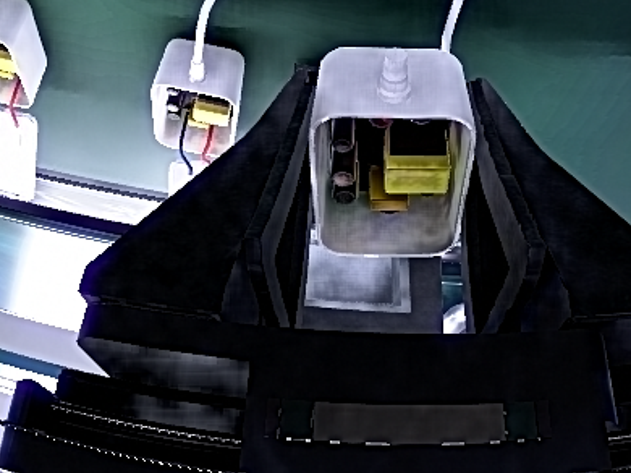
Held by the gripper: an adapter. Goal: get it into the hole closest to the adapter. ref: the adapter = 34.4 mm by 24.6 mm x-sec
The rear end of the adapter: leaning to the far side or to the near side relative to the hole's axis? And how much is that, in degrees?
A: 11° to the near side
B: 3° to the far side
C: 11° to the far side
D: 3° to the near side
C
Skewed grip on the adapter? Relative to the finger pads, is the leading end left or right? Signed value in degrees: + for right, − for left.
0
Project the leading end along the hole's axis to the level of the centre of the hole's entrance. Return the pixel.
x=358, y=282
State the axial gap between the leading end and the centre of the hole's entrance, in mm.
53
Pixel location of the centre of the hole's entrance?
x=349, y=267
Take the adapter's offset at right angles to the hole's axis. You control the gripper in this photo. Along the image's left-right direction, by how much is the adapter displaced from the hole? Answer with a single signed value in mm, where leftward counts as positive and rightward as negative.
-5 mm
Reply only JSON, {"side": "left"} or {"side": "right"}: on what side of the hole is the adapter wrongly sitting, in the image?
{"side": "right"}
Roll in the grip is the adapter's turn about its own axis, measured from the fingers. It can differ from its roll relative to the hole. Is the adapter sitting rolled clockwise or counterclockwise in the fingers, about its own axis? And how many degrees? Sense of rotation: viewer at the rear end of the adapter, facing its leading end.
1° counterclockwise
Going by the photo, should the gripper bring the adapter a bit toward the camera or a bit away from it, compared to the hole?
A bit away from the camera, 4 mm.
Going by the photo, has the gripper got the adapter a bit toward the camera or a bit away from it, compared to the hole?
A bit toward the camera, 4 mm.
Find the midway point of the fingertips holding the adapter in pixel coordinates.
x=391, y=91
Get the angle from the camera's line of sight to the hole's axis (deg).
21
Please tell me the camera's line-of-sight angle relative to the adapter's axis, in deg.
38
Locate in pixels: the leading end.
x=385, y=220
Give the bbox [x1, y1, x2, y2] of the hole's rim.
[294, 228, 400, 306]
